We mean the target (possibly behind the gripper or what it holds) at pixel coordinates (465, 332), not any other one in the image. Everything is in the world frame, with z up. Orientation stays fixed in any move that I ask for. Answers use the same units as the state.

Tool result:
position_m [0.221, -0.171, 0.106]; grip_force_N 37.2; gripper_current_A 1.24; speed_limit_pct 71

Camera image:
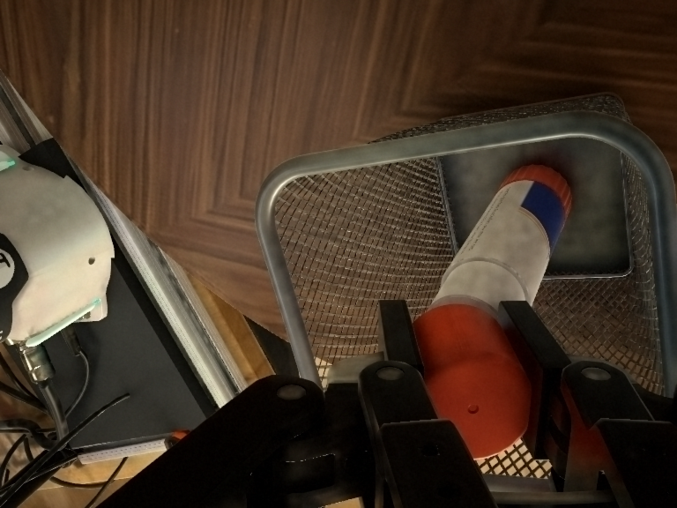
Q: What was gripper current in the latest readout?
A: 1.24 A
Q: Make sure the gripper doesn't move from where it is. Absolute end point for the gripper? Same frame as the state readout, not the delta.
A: [0.221, -0.171, 0.106]
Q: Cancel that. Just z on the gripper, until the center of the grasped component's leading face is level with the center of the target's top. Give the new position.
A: [0.221, -0.171, 0.095]
